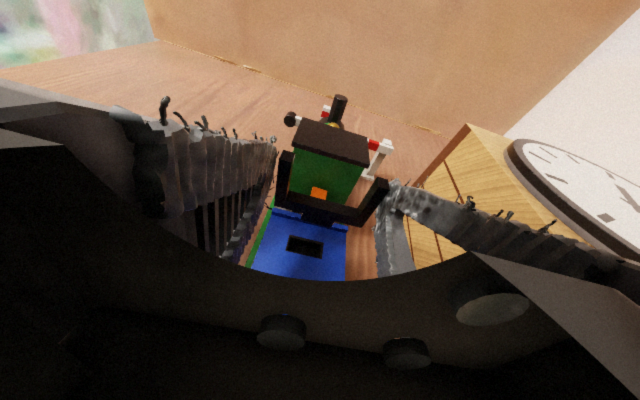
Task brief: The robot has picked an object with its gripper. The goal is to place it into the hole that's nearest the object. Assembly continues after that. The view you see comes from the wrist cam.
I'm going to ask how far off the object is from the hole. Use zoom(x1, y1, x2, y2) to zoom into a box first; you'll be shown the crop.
zoom(230, 110, 390, 270)
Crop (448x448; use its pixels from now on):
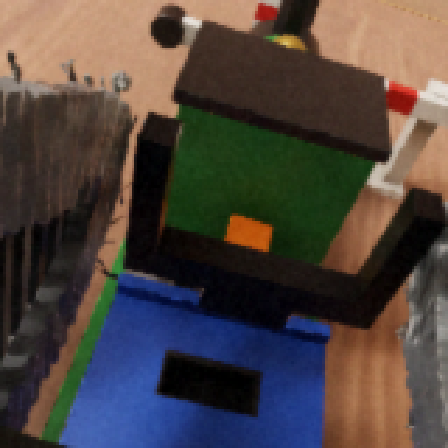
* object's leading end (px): [241, 310]
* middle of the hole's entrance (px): [210, 382]
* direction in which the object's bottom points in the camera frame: [-0.24, 0.64, 0.72]
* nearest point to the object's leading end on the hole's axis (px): [224, 350]
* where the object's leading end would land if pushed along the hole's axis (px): [227, 342]
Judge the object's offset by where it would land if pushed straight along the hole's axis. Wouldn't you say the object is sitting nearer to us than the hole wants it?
No
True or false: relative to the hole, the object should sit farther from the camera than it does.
False
